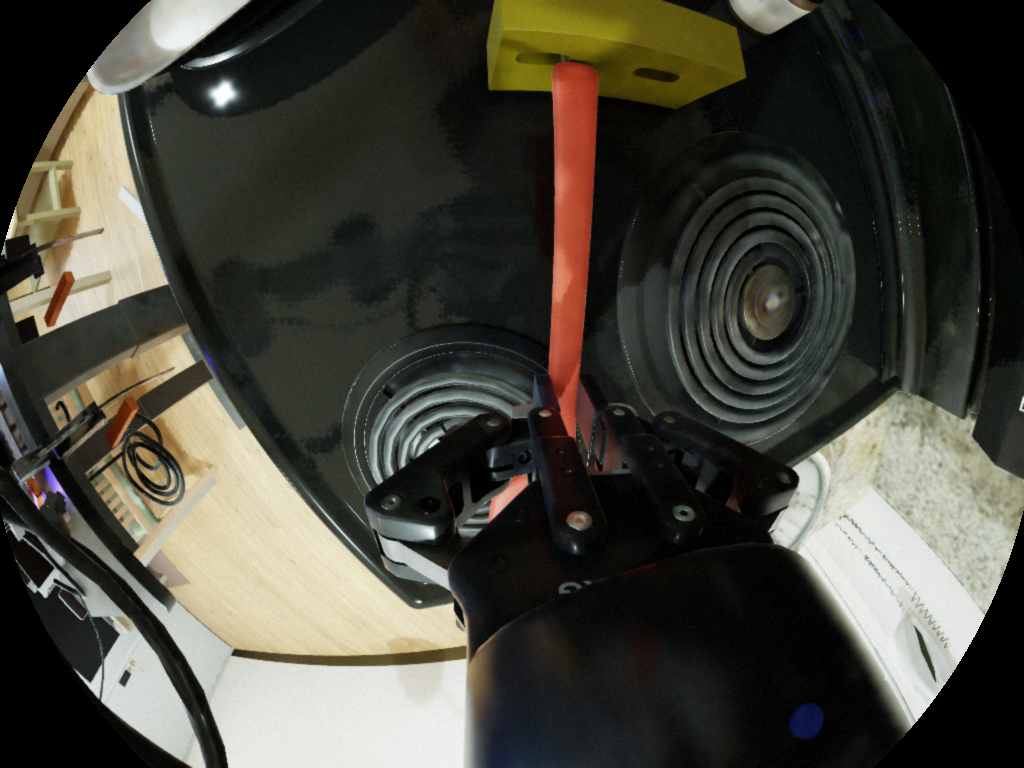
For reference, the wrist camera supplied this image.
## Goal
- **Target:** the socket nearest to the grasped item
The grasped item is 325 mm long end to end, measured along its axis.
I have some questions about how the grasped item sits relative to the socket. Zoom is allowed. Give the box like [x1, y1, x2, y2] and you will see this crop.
[460, 30, 650, 220]
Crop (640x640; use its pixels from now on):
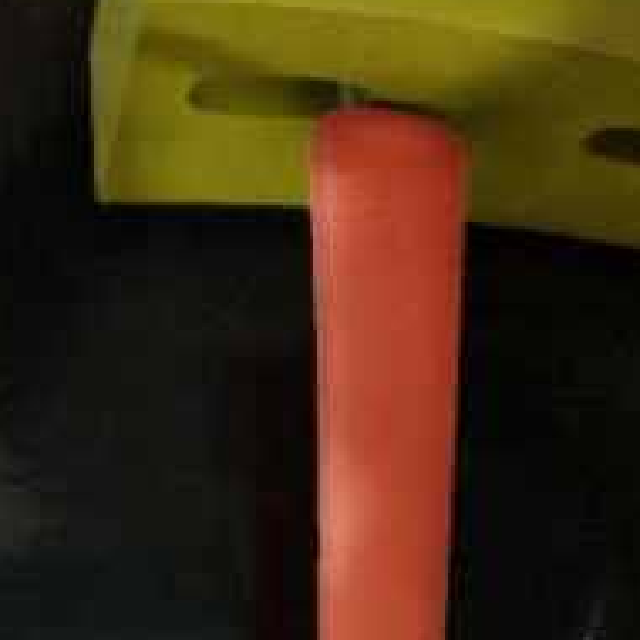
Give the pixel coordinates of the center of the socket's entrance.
(279, 97)
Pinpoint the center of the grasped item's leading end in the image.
(388, 116)
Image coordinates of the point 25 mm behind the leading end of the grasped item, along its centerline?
(388, 281)
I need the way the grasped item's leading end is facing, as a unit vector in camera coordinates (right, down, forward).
[0.02, -0.91, -0.40]
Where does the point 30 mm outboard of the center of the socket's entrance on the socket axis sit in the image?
(294, 292)
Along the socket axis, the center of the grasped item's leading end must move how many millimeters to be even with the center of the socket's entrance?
3.8 mm
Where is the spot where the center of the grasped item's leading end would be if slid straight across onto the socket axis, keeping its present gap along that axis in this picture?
(281, 120)
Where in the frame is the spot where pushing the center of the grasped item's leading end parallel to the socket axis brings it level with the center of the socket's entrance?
(385, 93)
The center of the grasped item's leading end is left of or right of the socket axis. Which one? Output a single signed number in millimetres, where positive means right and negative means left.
+13.5
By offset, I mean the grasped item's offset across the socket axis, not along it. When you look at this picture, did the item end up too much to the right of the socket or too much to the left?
right
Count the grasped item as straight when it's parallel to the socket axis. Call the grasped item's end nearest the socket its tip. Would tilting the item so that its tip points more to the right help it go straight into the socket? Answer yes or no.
no
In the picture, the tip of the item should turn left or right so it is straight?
left
